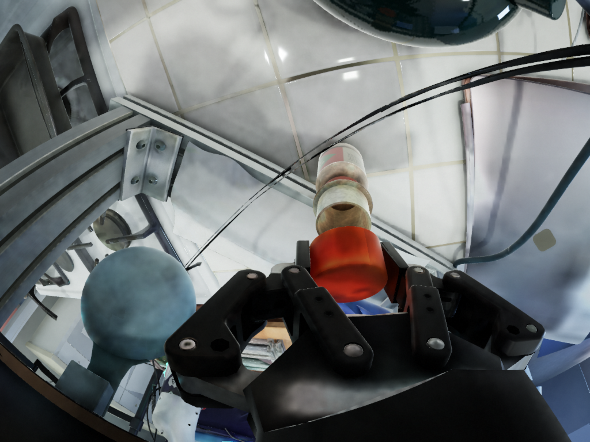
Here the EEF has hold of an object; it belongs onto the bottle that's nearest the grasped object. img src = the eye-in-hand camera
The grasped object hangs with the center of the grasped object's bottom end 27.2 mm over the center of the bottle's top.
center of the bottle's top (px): (343, 225)
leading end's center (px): (344, 249)
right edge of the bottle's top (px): (371, 224)
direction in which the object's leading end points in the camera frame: [0.01, -0.73, 0.68]
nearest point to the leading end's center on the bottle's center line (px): (344, 252)
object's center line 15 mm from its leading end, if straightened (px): (345, 267)
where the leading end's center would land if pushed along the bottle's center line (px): (343, 223)

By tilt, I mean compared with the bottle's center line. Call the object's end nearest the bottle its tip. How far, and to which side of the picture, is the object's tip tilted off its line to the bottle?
5° to the left

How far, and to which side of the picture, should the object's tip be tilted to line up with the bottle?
5° to the right

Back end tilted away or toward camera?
away

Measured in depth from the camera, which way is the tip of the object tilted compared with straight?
Toward the camera
